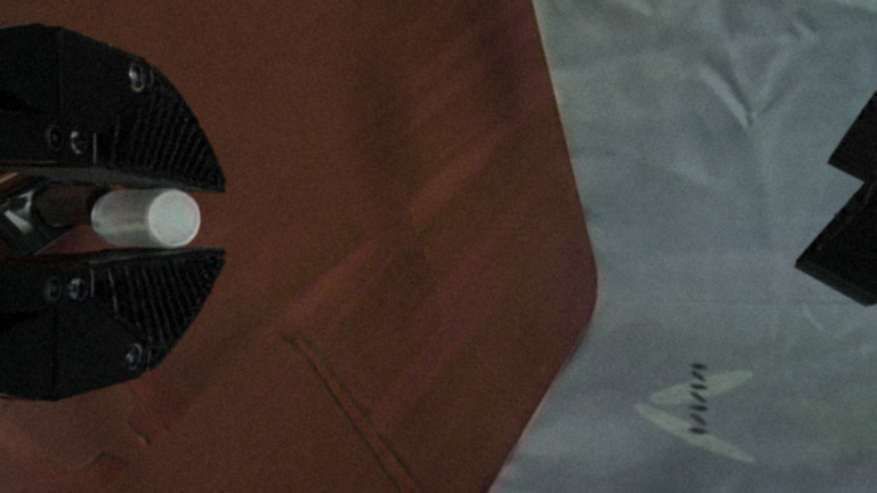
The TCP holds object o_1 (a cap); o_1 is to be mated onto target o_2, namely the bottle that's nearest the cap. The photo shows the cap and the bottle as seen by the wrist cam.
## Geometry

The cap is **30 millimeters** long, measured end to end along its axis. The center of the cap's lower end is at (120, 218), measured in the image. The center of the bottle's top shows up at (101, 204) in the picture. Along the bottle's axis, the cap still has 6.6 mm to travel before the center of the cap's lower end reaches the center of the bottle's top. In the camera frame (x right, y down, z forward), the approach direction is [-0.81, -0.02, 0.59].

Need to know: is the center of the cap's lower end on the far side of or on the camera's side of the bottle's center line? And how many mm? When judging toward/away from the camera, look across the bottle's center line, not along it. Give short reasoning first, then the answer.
Leading end at (120, 218), bottle at (101, 204)
Gap along the axis ≈ 6.6 mm
Pushed straight on, it lands at (108, 218)
Its miss has a component of 6.8 px away from the camera
Scale that way ≈ 3.38 px/mm
Offset = 6.8 / 3.38 = 2.0 mm
Answer: far side, 2.0 mm
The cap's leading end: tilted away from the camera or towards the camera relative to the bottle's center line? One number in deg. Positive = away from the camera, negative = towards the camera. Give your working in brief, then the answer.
If it were straight, the cap would be seen about 28° from end-on
It's seen about 25° from end-on
Its rear end leans 28 - 25 = 3° towards the camera, so its leading end points away from the camera
Answer: 3
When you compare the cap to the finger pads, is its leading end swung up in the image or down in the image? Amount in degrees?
0°
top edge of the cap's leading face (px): (119, 190)
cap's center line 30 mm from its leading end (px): (174, 218)
